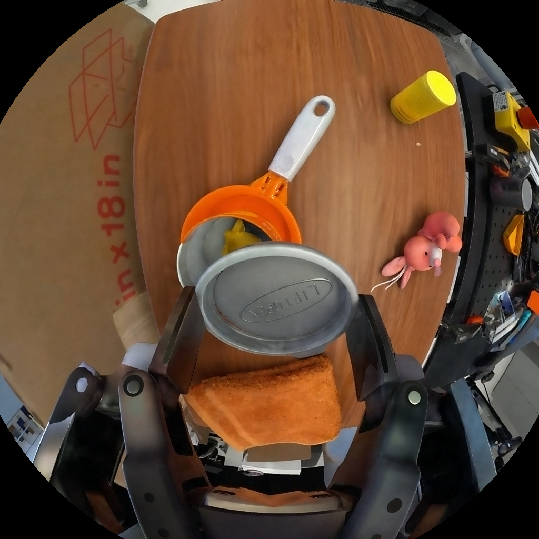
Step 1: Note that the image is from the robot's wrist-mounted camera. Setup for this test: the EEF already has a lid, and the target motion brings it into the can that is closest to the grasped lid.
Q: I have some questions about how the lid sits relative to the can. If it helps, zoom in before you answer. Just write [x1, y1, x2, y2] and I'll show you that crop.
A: [130, 120, 440, 430]
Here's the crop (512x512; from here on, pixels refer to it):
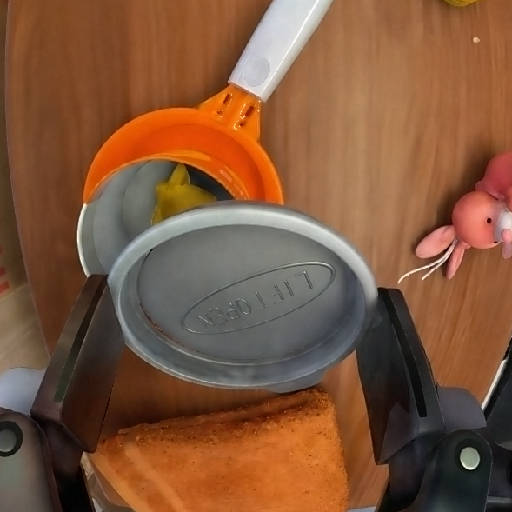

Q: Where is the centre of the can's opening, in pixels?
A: [161, 250]

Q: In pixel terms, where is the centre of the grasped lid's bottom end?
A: [242, 298]

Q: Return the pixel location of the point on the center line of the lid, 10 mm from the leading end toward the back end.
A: [241, 328]

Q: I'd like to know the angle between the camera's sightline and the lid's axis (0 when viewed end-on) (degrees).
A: 47 deg

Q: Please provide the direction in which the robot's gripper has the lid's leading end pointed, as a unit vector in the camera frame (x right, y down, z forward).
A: [0.05, -0.63, 0.78]

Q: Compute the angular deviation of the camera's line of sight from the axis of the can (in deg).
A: 23 deg

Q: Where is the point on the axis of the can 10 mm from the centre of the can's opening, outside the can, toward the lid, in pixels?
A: [154, 260]

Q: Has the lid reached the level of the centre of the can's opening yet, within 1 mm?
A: no

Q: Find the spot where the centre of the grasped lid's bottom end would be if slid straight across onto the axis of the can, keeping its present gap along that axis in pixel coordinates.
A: [136, 287]

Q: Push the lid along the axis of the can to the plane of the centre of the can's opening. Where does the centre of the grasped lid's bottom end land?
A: [243, 257]

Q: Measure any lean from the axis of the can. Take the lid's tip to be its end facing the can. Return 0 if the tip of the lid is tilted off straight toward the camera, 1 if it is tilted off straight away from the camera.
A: 0

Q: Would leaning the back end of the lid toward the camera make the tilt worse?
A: No
